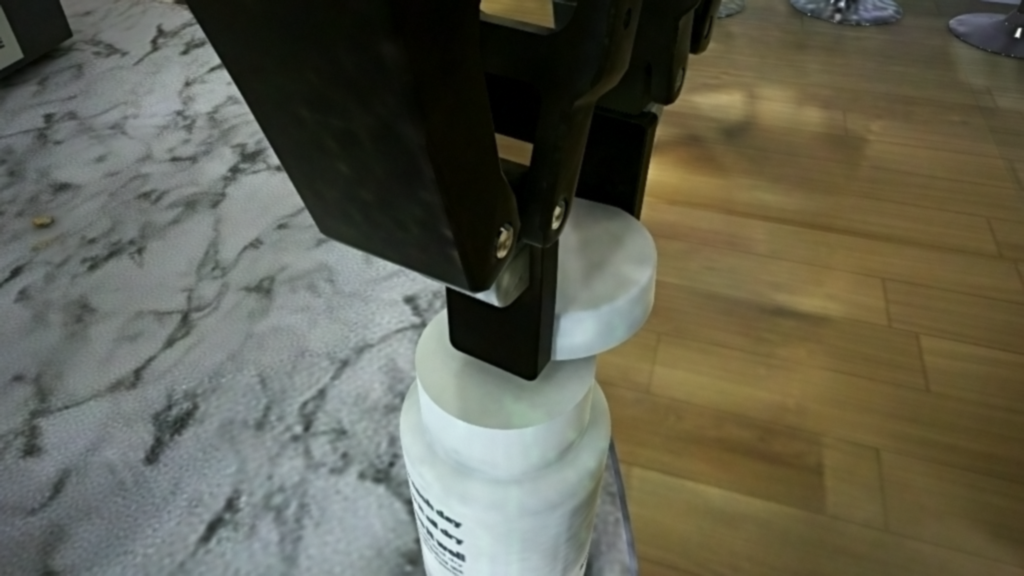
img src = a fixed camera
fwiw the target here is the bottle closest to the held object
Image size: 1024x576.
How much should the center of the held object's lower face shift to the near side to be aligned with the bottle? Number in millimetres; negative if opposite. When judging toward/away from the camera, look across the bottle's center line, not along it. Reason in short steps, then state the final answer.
Bottom at (554, 291), bottle at (506, 353)
Gap along the axis ≈ 2.6 mm
Pushed straight on, it lands at (554, 298)
Its miss has a component of 56.5 px to the far side
Scale that way ≈ 3.07 px/mm
Offset = 56.5 / 3.07 = 18.4 mm
=> 18.4
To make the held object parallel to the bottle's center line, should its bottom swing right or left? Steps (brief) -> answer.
Bottom at (554, 291)
10 mm back along its center line: (554, 258)
If it were straight, that would be at (557, 259)
The difference has a component of 3.1 px left
At about 4.33 px/mm, that's 3.1 / 4.33 = 0.7 mm
Its upper end leans asin(0.7 / 10) = 4° that way, so its bottom points right
=> left
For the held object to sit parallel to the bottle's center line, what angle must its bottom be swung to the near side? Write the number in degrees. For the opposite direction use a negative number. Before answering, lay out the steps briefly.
If it were straight, the held object would be seen about 47° from end-on
It's seen about 50° from end-on
Its upper end leans 50 - 47 = 3° to the far side, so its bottom points to the near side
=> -3
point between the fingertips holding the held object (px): (552, 294)
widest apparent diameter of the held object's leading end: 195 px
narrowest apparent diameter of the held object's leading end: 127 px
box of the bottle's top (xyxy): [415, 291, 596, 428]
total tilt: 5°
